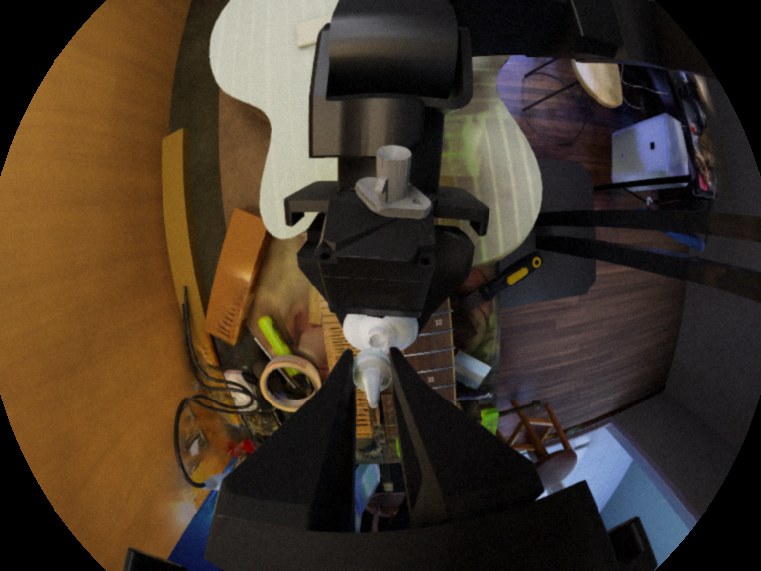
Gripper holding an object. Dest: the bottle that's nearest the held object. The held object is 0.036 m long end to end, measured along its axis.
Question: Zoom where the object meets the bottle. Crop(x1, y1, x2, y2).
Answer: crop(290, 310, 450, 470)
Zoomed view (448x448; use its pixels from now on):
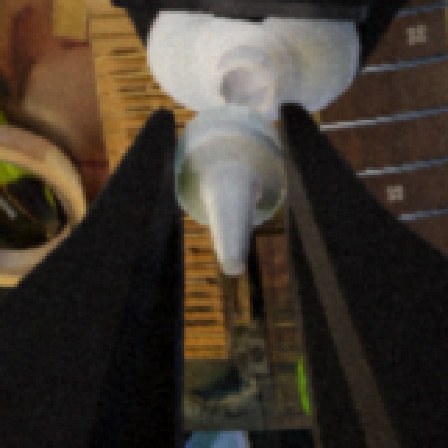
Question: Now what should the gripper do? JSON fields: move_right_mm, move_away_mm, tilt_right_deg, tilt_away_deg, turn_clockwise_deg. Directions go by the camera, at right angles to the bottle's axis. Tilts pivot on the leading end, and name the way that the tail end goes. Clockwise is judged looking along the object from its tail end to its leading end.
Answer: {"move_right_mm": 0.7, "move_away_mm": 2.2, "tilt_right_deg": -4, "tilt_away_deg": 9, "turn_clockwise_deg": 0}
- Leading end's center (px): (229, 155)
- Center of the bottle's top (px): (244, 88)
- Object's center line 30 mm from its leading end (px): (232, 245)
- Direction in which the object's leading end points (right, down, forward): [-0.04, -0.06, 1.00]
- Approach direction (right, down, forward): [0.05, -0.21, 0.98]
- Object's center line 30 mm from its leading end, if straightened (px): (210, 275)
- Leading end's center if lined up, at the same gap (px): (232, 168)
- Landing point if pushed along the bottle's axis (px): (242, 78)
